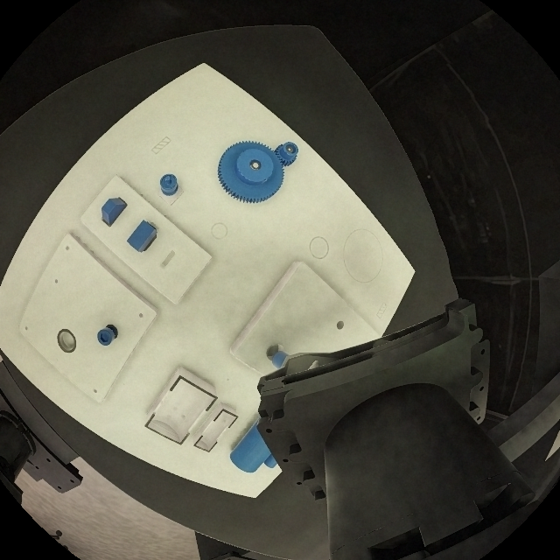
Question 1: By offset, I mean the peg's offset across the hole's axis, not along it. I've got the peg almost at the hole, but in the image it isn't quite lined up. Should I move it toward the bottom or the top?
top
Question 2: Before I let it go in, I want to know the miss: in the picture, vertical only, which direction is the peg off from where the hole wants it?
Down
